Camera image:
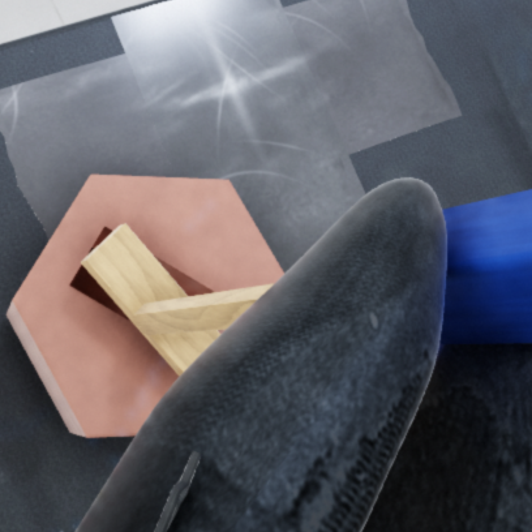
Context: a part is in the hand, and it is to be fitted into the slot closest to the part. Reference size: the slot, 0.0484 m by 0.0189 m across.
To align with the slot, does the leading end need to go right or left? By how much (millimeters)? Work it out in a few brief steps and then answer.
Leading end at (154, 306), slot at (163, 300)
Gap along the axis ≈ 8.9 mm
Pushed straight in, it lands at (147, 309)
Its miss has a component of 15.2 px left
Scale that way ≈ 3.59 px/mm
Offset = 15.2 / 3.59 = 4.2 mm
=> right, 4.2 mm
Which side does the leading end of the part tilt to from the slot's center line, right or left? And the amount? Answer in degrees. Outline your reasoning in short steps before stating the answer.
Leading end at (154, 306)
50 mm back along its center line: (241, 293)
If it were straight, that would be at (201, 281)
The difference has a component of 42.0 px right
At about 4.57 px/mm, that's 42.0 / 4.57 = 9.2 mm
Its rear end leans asin(9.2 / 50) = 11° that way, so its leading end points left
=> left, 11 degrees
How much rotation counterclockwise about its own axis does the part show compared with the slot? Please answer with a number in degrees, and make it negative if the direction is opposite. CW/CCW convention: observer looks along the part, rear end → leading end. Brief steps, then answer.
Across its leading end, its midline runs from (99, 243) to (207, 367)
Matched to the slot, that would run from (85, 261) to (219, 349)
So it's rolled about 16° clockwise
=> -16
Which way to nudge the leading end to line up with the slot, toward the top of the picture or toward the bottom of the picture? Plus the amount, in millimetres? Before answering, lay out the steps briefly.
Leading end at (154, 306), slot at (163, 300)
Gap along the axis ≈ 8.9 mm
Pushed straight in, it lands at (147, 309)
Its miss has a component of 10.0 px toward the bottom of the picture
Scale that way ≈ 3.7 px/mm
Offset = 10.0 / 3.7 = 2.7 mm
=> up, 2.7 mm
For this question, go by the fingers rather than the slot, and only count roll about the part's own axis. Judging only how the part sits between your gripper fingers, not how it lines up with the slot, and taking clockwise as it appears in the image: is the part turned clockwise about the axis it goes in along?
Yes
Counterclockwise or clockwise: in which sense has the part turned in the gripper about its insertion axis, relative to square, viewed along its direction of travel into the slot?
Clockwise
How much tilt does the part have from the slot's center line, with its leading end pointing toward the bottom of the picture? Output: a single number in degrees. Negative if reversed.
-2
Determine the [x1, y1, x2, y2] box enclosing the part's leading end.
[79, 225, 224, 387]
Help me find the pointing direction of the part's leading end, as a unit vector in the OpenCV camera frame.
[-0.43, 0.22, 0.88]
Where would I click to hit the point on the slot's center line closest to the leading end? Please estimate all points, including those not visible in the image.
(169, 296)
